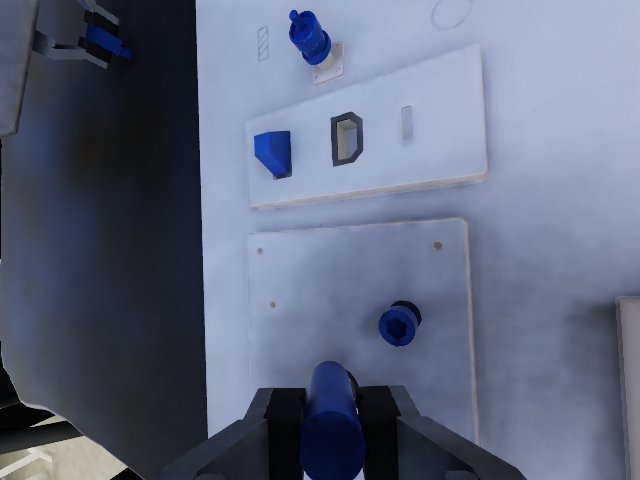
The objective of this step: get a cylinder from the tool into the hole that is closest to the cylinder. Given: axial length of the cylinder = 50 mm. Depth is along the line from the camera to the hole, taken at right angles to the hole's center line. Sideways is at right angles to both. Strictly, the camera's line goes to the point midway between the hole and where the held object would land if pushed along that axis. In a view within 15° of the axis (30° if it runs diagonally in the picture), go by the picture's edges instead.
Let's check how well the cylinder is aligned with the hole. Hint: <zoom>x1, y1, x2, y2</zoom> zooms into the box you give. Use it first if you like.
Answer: <zoom>160, 230, 410, 480</zoom>
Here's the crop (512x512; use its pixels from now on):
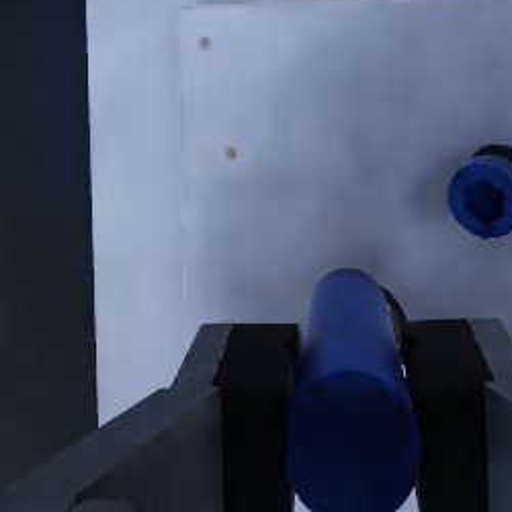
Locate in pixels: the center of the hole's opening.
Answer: x=365, y=326
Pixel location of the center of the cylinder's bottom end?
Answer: x=348, y=308
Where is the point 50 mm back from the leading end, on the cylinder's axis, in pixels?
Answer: x=352, y=448
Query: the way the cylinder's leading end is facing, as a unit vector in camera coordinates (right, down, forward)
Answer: [0.03, 0.21, 0.98]
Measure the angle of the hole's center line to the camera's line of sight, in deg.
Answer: 37 degrees
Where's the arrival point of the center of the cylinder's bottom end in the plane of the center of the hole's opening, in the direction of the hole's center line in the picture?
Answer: x=370, y=283
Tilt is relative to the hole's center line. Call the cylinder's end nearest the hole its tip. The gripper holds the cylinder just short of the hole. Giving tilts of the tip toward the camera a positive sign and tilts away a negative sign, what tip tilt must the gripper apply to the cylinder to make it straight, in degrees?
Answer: +25°
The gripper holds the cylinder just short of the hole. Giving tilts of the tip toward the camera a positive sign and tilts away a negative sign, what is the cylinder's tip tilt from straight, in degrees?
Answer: -25°
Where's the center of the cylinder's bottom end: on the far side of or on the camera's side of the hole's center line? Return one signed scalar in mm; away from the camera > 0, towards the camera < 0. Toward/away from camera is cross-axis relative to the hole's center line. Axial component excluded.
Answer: -9.1
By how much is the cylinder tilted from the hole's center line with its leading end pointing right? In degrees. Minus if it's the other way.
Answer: -13
